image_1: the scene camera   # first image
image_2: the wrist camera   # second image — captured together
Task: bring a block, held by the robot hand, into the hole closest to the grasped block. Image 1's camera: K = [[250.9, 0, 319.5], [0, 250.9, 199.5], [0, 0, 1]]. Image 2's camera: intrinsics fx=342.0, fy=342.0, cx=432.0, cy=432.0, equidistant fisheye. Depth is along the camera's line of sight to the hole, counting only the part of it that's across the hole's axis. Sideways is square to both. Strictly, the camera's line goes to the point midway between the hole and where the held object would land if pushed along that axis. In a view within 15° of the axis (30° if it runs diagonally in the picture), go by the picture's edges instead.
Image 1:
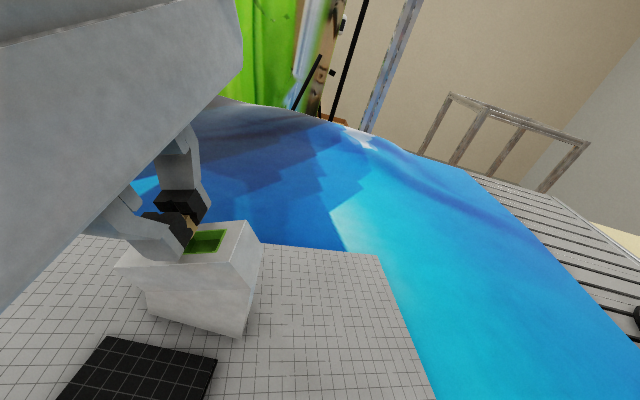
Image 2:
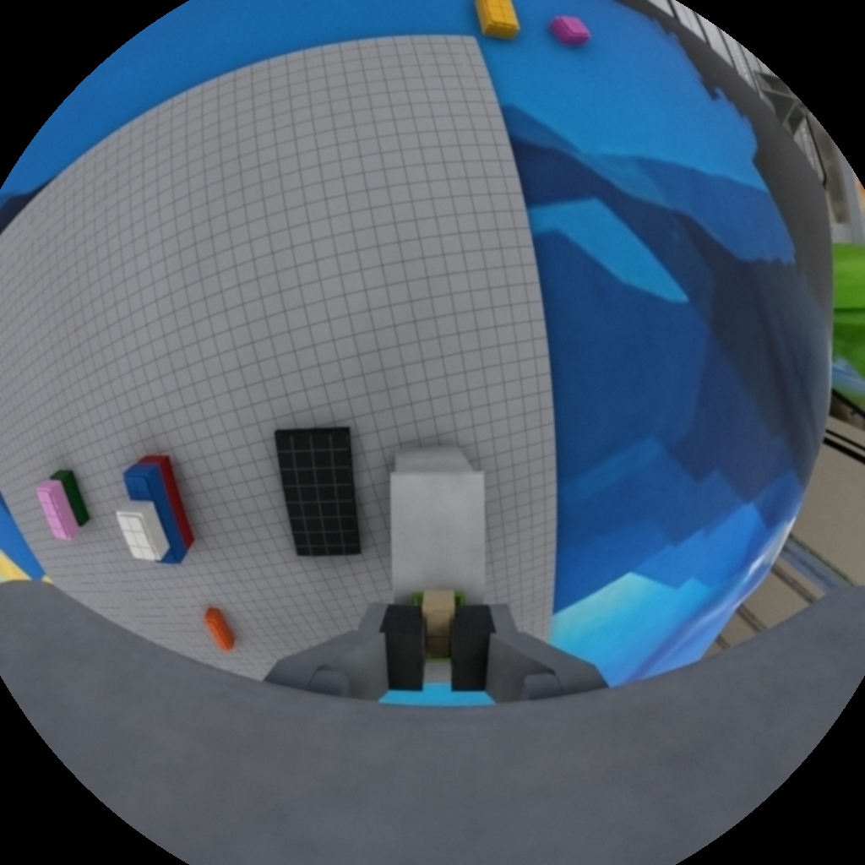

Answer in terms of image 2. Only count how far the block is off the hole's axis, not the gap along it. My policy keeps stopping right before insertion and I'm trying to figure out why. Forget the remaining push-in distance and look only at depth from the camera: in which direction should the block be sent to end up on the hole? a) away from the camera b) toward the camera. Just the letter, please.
a
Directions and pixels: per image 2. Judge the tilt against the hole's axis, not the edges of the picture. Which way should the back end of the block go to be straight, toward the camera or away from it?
Toward the camera, by 5°.
